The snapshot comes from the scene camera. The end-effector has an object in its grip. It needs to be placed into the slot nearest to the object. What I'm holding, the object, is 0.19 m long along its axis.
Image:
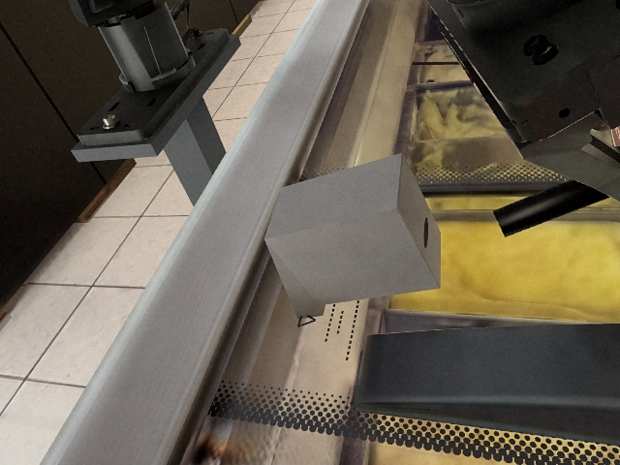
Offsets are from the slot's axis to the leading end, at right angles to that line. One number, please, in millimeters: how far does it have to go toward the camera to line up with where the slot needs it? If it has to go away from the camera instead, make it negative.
+2.6 mm

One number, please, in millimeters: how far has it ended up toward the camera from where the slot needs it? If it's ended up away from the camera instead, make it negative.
-2.6 mm

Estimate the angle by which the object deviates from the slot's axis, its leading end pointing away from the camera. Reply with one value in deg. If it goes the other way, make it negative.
-8

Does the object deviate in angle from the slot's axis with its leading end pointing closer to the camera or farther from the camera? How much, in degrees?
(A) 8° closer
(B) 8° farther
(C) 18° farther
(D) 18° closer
A

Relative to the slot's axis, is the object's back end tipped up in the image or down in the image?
Up
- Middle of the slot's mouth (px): (426, 232)
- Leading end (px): (498, 223)
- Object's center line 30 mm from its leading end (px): (575, 193)
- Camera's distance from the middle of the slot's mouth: 21.0 cm
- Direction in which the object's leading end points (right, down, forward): [-0.87, 0.38, 0.32]
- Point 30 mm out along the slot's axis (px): (498, 217)
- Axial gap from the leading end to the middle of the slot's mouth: 29.1 mm
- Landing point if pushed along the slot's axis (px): (428, 237)
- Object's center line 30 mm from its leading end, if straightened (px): (581, 207)
